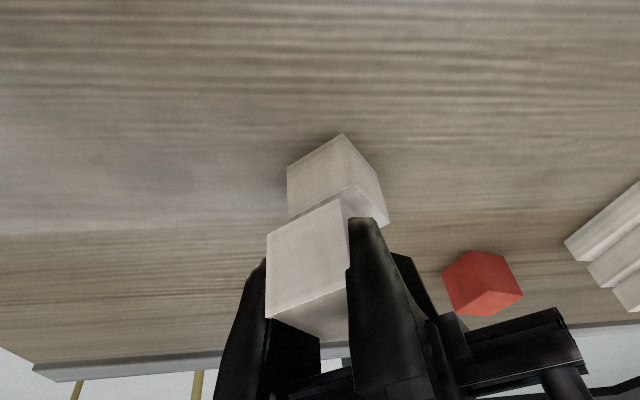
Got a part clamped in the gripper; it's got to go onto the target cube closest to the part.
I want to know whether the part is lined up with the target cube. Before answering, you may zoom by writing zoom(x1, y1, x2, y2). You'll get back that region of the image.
zoom(170, 140, 420, 390)
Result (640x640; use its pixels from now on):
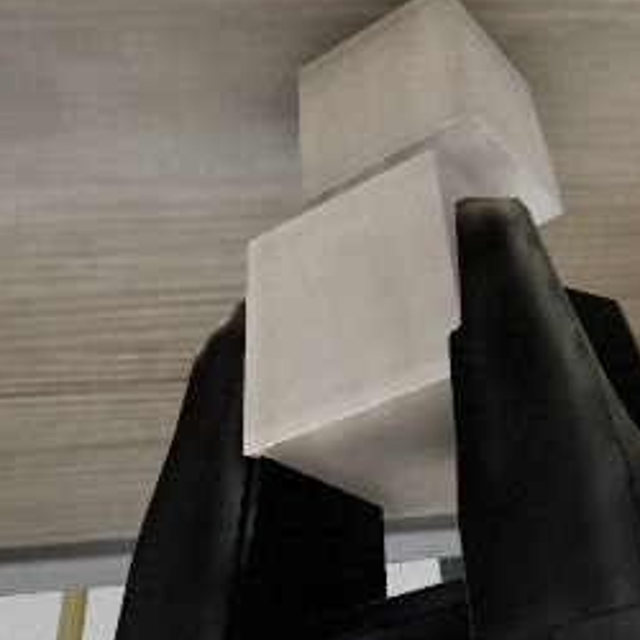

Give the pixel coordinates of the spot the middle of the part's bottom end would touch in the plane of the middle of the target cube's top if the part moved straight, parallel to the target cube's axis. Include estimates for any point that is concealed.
(391, 183)

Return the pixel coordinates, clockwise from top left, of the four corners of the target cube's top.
(299, 203), (470, 111), (567, 213), (411, 285)

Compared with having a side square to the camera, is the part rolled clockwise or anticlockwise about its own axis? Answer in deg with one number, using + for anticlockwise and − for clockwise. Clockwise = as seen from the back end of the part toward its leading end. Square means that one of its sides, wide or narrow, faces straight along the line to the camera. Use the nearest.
30

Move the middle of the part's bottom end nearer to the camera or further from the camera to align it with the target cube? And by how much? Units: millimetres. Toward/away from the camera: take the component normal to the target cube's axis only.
further, 7.2 mm

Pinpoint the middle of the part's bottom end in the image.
(399, 246)

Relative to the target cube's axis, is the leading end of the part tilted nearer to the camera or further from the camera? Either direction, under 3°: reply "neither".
neither

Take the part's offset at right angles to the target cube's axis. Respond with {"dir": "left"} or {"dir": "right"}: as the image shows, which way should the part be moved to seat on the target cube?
{"dir": "right"}

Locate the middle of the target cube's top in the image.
(437, 208)

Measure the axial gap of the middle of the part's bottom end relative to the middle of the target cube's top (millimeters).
11.1 mm

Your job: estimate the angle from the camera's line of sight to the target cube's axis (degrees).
52°

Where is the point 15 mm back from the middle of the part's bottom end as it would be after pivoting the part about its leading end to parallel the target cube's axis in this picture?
(411, 346)

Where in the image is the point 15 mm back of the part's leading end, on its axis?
(411, 347)
